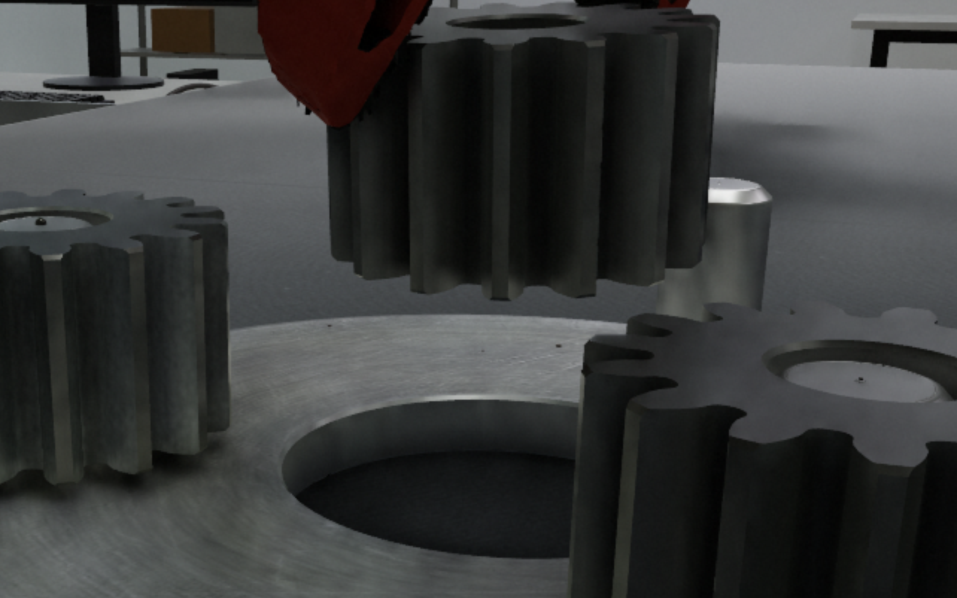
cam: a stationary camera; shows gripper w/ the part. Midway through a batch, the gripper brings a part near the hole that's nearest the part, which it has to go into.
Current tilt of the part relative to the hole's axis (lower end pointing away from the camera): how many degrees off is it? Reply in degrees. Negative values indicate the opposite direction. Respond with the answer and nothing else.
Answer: 4

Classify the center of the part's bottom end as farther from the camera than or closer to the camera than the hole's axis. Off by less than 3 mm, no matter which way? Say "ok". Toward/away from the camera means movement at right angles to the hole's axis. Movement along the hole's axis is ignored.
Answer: farther

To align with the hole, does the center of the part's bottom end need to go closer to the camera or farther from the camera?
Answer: closer

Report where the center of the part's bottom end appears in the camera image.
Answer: (514, 247)

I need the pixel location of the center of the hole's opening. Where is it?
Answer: (502, 463)

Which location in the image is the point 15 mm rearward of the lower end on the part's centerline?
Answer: (516, 115)

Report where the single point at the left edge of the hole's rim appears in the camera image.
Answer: (283, 452)

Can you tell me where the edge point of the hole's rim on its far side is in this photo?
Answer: (505, 396)

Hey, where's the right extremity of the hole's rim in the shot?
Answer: (731, 475)

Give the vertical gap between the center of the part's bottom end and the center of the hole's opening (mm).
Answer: 23.4

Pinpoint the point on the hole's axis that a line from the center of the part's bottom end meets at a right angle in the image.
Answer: (511, 262)

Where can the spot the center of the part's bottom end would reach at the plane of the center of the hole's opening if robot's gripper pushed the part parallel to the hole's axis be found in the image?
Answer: (505, 438)

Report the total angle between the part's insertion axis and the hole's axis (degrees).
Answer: 4
